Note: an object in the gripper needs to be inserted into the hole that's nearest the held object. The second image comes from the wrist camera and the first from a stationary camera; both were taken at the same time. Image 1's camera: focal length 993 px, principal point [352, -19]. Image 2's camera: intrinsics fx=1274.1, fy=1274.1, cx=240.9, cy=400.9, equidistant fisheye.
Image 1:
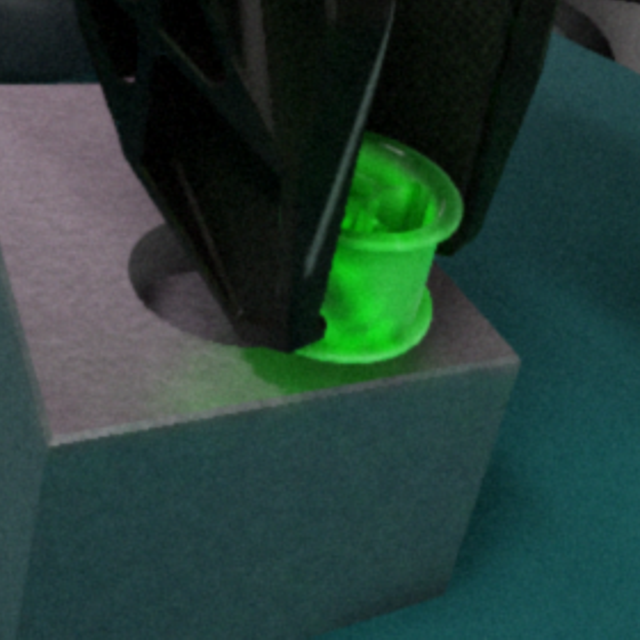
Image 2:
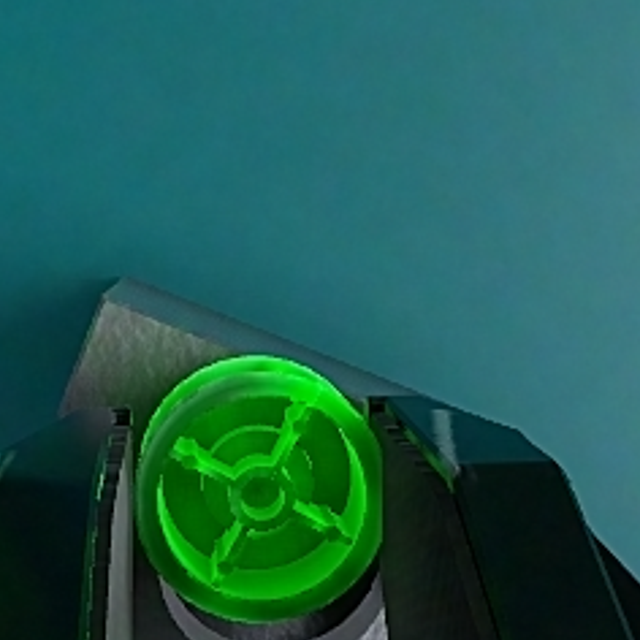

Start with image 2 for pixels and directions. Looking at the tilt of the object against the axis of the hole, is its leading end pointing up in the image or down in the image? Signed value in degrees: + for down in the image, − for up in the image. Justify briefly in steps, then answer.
Leading end at [254, 470]
10 mm back along its center line: [261, 494]
If it were straight, that would be at [258, 496]
The difference has a component of 2.1 px up in the image
At about 12.13 px/mm, that's 2.1 / 12.13 = 0.2 mm
Its back end leans asin(0.2 / 10) = 1° that way, so its leading end points down in the image
Answer: 1
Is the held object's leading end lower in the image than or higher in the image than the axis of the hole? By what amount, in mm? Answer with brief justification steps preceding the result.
Leading end at [254, 470], hole at [276, 564]
Gap along the axis ≈ 3.4 mm
Pushed straight in, it lands at [253, 463]
Its miss has a component of 101.3 px up in the image
Scale that way ≈ 10.62 px/mm
Offset = 101.3 / 10.62 = 9.5 mm
Answer: higher, 9.5 mm
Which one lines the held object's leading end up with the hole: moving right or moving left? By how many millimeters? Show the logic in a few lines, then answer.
Leading end at [254, 470], hole at [276, 564]
Gap along the axis ≈ 3.4 mm
Pushed straight in, it lands at [253, 463]
Its miss has a component of 22.9 px left
Scale that way ≈ 10.94 px/mm
Offset = 22.9 / 10.94 = 2.1 mm
Answer: right, 2.1 mm
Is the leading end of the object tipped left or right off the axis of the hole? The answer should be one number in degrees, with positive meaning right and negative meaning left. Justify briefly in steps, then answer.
Leading end at [254, 470]
10 mm back along its center line: [261, 494]
If it were straight, that would be at [258, 496]
The difference has a component of 2.9 px right
At about 12.45 px/mm, that's 2.9 / 12.45 = 0.2 mm
Its back end leans asin(0.2 / 10) = 1° that way, so its leading end points left
Answer: -1
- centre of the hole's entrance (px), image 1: [237, 274]
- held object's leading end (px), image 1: [327, 290]
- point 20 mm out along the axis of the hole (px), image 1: [277, 95]
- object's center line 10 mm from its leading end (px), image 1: [350, 200]
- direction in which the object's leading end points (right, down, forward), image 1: [-0.22, 0.92, 0.32]
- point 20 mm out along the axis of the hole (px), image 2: [287, 636]
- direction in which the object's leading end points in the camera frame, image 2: [-0.04, -0.14, 0.99]
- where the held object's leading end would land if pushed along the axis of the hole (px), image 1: [319, 319]
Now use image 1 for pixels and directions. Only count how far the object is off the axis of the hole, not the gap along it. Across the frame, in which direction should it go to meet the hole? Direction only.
left
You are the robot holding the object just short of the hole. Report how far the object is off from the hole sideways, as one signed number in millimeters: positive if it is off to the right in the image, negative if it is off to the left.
+8.9 mm
